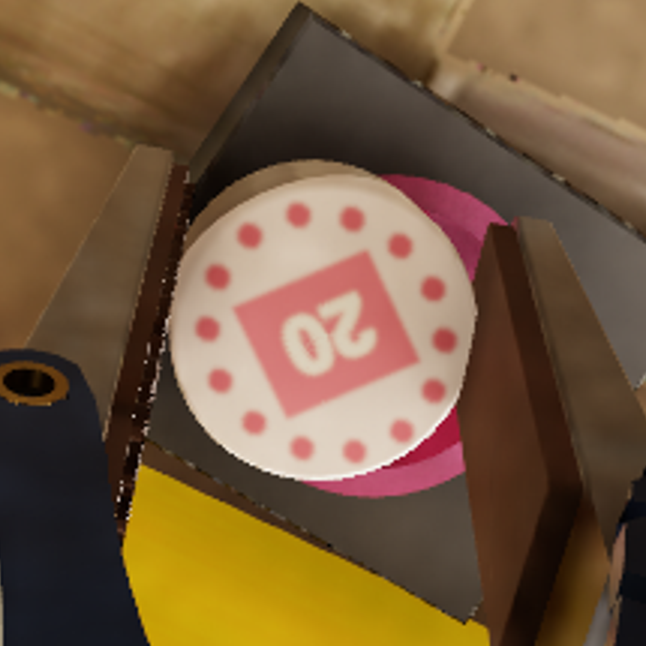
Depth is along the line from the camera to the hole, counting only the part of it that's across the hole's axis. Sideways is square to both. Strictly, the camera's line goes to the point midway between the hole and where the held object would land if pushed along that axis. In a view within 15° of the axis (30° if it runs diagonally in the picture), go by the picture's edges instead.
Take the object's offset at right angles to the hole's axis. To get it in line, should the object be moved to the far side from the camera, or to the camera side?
To the far side from the camera, 13 mm.
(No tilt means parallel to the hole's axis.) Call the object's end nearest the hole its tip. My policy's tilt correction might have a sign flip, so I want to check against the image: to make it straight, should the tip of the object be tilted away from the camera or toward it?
The tip should be tilted toward the camera.
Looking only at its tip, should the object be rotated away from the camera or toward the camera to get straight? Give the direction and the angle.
Toward the camera, 3°
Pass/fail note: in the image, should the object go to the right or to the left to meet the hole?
To the right
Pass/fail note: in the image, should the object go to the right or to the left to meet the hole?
To the right
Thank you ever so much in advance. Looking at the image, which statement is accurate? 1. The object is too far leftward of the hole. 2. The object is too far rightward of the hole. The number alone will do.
1
